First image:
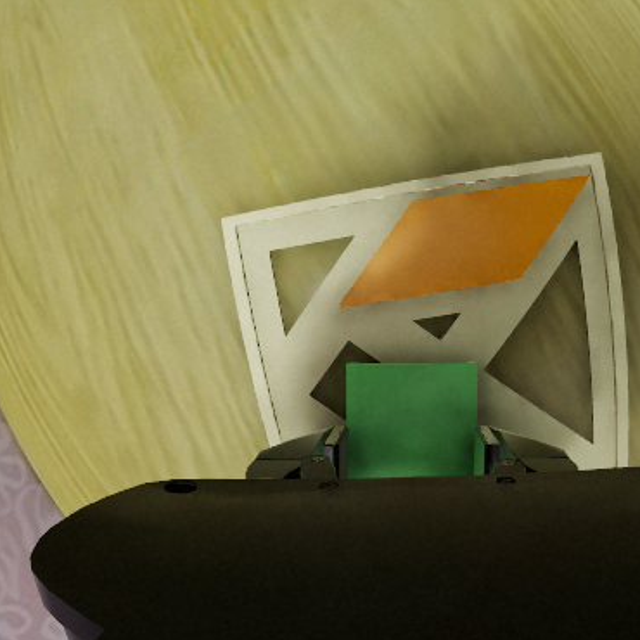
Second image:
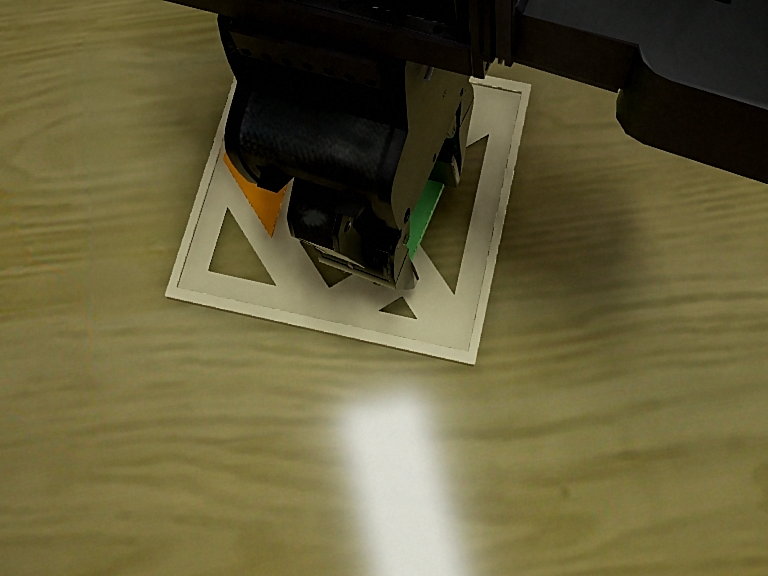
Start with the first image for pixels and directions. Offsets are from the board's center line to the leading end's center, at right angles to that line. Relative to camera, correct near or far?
Near

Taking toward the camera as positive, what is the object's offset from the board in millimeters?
-15 mm

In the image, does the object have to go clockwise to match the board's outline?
No.

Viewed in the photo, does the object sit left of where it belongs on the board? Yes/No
Yes

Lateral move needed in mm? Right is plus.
12 mm

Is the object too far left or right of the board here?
left

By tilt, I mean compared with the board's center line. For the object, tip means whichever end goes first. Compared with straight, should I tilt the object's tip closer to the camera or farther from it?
Closer to the camera.
